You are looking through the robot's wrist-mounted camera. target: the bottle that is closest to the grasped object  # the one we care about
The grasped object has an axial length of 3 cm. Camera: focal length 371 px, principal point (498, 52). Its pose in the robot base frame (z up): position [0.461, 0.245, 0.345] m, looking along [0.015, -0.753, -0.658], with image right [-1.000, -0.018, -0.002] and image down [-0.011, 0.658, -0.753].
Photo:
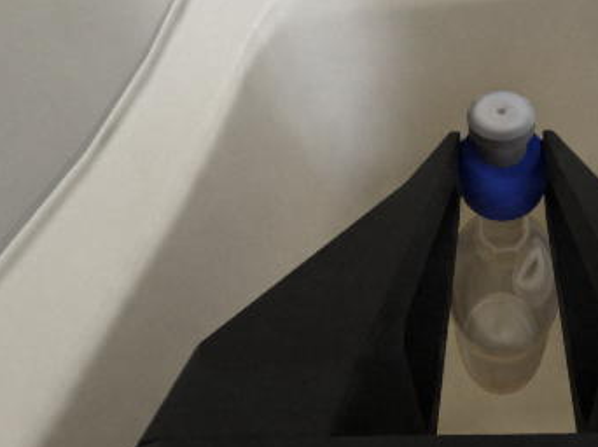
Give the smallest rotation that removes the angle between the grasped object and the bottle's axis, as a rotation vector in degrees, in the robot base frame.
[-6, -1, 0]
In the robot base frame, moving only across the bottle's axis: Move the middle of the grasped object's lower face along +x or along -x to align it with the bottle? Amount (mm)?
-x, 1 mm
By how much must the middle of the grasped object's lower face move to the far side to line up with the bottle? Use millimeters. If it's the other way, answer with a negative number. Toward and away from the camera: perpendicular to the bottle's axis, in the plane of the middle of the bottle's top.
5
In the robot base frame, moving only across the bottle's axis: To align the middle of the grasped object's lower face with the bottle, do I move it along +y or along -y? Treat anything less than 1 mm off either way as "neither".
-y
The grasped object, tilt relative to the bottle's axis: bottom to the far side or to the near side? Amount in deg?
Near side, 6°
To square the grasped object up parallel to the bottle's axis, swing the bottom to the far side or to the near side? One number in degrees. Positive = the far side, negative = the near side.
6
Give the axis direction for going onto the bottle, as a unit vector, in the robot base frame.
[0.00, 0.00, -1.00]
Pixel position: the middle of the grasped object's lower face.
(502, 181)
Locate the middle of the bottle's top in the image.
(503, 225)
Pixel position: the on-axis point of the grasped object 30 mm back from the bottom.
(501, 111)
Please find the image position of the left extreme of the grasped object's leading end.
(460, 180)
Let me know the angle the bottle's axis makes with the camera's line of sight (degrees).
24°
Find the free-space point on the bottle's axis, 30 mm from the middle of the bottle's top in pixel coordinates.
(504, 186)
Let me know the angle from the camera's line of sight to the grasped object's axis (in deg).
36°
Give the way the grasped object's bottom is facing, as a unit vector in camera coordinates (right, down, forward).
[0.02, 0.82, 0.57]
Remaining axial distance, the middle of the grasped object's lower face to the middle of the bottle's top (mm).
42 mm
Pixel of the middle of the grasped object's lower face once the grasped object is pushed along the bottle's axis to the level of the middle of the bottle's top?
(501, 238)
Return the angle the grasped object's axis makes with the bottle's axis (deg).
6°
